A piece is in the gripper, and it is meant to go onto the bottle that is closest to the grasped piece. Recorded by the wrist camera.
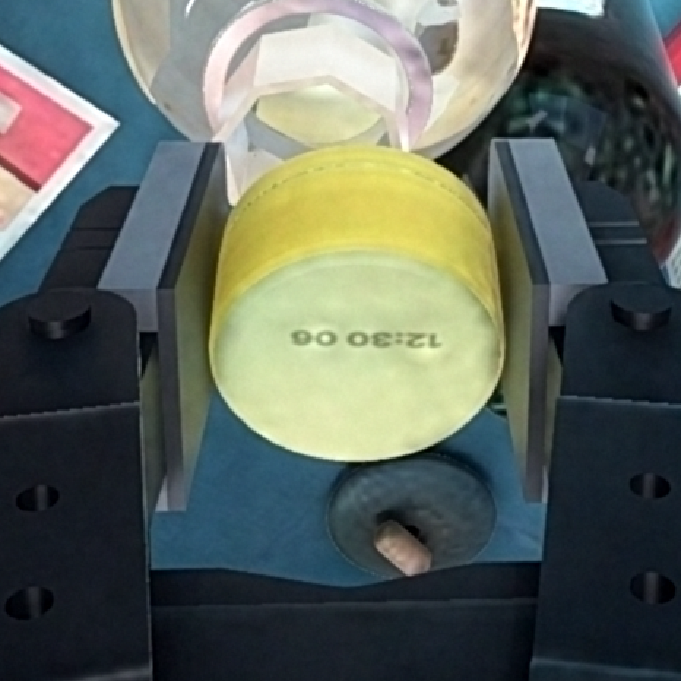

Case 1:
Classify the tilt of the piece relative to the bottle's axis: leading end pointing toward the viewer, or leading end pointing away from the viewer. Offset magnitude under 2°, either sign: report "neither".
Toward
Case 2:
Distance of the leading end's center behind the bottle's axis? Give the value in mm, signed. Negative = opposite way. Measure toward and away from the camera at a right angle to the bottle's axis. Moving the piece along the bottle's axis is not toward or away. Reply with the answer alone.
-3.1
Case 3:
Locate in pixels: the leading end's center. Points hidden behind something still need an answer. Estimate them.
[358, 252]
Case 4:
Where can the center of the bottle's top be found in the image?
[311, 158]
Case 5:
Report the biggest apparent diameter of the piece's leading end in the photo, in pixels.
271 px
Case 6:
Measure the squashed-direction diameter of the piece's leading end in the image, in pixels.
208 px
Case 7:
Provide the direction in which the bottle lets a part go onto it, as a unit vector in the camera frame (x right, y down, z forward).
[-0.03, -0.47, 0.88]
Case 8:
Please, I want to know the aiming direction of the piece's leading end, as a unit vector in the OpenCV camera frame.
[-0.05, -0.51, 0.86]
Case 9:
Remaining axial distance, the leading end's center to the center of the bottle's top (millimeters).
22.5 mm
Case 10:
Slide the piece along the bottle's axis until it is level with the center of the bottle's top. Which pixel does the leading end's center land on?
[362, 141]
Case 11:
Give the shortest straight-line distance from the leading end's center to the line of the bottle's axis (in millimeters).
7.0 mm
